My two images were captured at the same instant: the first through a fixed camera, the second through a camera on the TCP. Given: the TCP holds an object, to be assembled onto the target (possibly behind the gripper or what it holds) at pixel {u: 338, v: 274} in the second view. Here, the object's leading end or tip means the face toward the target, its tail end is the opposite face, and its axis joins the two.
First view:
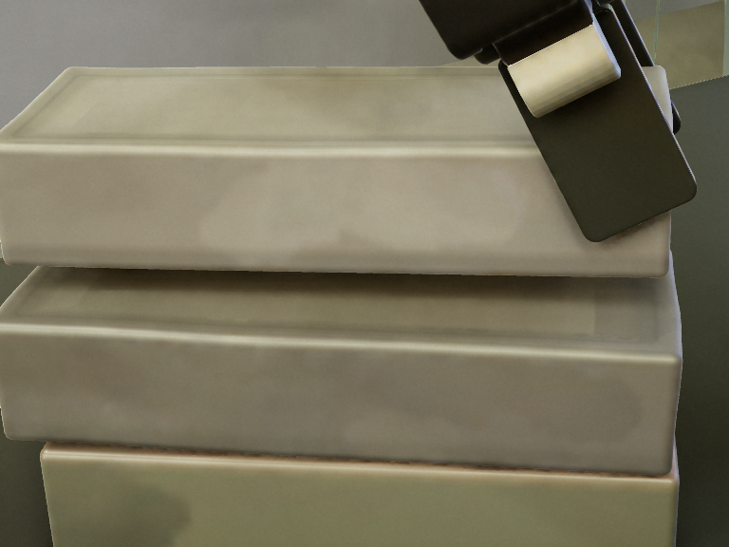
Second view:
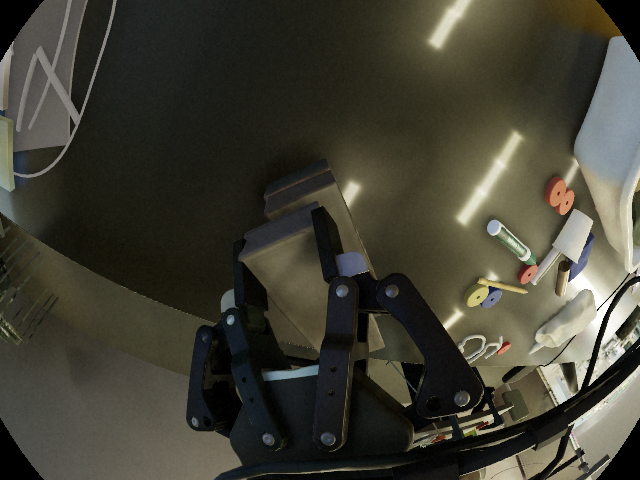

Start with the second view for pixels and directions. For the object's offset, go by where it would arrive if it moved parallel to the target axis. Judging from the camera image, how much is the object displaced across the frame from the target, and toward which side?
12.3 mm toward the left

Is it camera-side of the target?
No.
